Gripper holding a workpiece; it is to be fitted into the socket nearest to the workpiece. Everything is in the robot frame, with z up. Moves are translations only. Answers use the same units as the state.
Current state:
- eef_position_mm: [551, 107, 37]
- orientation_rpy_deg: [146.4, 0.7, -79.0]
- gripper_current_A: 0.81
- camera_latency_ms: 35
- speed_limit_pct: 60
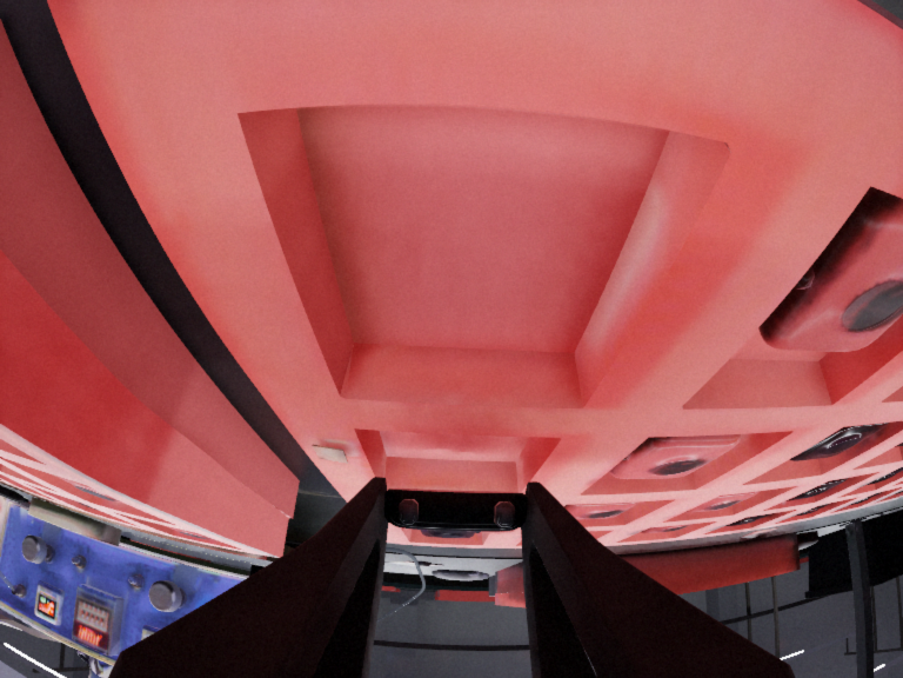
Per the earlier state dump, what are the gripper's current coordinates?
[551, 107, 37]
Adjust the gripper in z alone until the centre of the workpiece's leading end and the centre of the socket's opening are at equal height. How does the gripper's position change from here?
[0, 0, -8]
